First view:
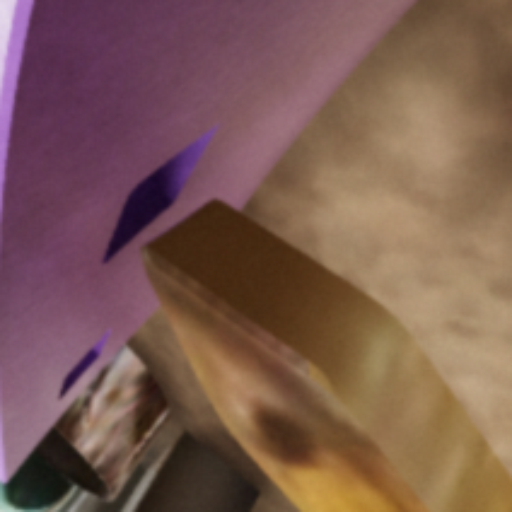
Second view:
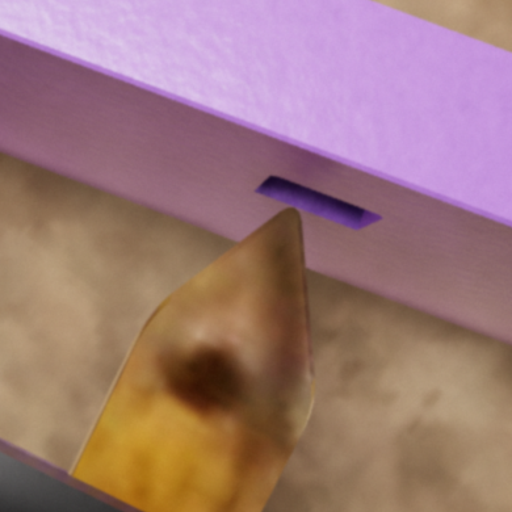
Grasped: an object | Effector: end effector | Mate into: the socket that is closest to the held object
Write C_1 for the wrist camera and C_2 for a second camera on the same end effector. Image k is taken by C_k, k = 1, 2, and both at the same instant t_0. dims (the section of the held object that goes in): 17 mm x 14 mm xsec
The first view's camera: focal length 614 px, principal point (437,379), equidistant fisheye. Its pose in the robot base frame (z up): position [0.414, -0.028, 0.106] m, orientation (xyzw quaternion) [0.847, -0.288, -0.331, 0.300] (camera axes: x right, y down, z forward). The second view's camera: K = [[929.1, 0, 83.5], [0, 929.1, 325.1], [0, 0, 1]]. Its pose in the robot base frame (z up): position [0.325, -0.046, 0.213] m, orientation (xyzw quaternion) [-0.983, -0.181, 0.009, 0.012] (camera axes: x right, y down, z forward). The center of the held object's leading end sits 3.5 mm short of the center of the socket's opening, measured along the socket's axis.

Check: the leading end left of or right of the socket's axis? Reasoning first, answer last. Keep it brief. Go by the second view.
Leading end at (285,217), socket at (316,203)
Gap along the axis ≈ 3.5 mm
Pushed straight in, it lands at (293,197)
Its miss has a component of 24.2 px left
Scale that way ≈ 6.28 px/mm
Offset = 24.2 / 6.28 = 3.9 mm
=> left

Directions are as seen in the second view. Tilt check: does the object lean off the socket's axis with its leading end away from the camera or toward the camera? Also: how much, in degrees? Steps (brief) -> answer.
If it were straight, the object would be seen about 78° from end-on
It's seen about 71° from end-on
Its rear end leans 78 - 71 = 7° toward the camera, so its leading end points away from the camera
=> 7° away

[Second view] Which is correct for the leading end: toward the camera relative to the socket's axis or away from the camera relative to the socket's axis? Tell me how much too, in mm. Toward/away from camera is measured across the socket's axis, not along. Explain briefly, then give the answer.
The second view: leading end at (285,217), socket at (316,203)
The first view: leading end at (175,223), socket at (155,197)
Let g be the gap along the axis, d the offset away from the second view's camera, and s the offset to the right in the second view
s ≈ -3.8 mm
In the second view it looks 3.7 mm out along the axis: 0.97 g + 0.22 d = 3.7
In the first view it looks 0.6 mm across the axis (down is positive): -0.91 d - 0.42 s = 0.6
Solving: g = 3.6 mm, d = 1.1 mm
=> 1.1 mm away

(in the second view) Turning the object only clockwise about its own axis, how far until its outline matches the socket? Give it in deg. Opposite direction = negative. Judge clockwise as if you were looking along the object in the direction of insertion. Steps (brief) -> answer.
Across its leading end, its midline runs from (275,212) to (295,222)
Matched to the socket, that would run from (275,212) to (295,222)
So it's rolled about 0°
=> 0

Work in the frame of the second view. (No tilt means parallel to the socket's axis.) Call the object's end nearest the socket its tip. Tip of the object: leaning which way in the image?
Right

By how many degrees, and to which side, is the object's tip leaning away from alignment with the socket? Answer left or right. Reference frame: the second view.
4 degrees, right

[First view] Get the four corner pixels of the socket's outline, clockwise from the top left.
(130,190), (220,123), (174,202), (100,268)

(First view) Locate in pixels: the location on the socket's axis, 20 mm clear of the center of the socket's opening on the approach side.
(270,305)

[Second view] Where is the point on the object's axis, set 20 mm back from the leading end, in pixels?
(234,327)

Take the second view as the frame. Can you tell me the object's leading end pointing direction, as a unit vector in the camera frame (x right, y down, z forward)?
[0.44, -0.89, 0.14]

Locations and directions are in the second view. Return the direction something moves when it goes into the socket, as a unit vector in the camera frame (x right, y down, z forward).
[0.36, -0.93, 0.02]

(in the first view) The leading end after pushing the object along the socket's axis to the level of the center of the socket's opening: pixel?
(156,205)

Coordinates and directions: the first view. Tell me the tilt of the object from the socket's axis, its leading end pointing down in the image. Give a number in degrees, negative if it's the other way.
-9

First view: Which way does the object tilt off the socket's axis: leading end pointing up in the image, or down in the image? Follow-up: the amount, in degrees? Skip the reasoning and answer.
9° up
